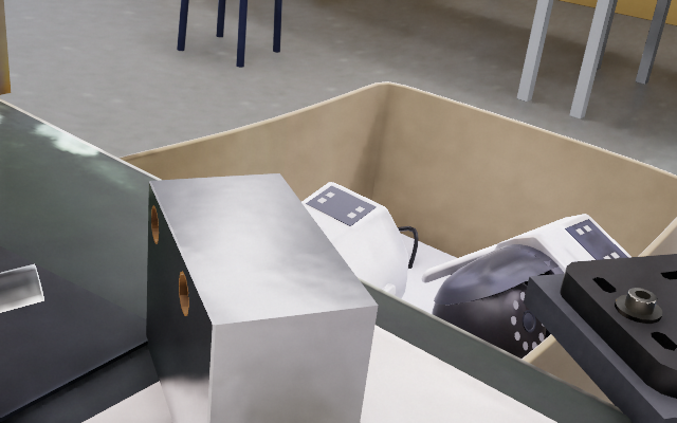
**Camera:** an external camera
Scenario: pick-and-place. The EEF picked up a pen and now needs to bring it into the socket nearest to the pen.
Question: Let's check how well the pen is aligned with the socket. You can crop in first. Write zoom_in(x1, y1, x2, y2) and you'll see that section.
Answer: zoom_in(0, 110, 310, 420)
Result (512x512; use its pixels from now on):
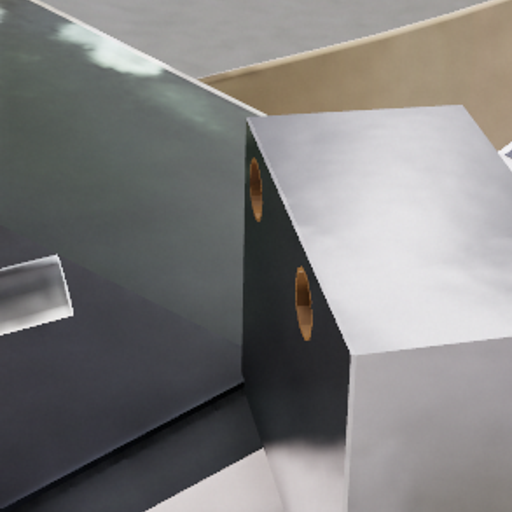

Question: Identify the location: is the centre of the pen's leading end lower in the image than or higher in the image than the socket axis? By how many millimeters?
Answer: 7 mm higher

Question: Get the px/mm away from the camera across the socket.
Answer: 1.3

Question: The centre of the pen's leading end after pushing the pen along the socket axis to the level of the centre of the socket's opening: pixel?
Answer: (299, 262)

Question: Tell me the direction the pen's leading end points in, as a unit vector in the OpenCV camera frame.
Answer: [0.93, -0.24, 0.29]

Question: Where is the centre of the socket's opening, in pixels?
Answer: (303, 303)

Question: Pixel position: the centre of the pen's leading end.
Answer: (65, 285)

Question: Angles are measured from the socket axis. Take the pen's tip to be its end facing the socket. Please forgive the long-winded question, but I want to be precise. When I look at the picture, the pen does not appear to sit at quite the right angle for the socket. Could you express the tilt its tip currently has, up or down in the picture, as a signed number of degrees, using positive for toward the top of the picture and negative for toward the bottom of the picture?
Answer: +10°

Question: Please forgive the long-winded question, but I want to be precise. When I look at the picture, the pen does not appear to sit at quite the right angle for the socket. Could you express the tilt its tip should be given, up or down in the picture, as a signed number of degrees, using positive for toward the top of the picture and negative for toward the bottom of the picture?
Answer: -10°

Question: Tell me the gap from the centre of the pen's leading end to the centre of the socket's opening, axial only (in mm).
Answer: 35

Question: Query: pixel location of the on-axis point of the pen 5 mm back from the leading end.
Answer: (30, 294)

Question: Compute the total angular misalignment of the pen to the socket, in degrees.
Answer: 11
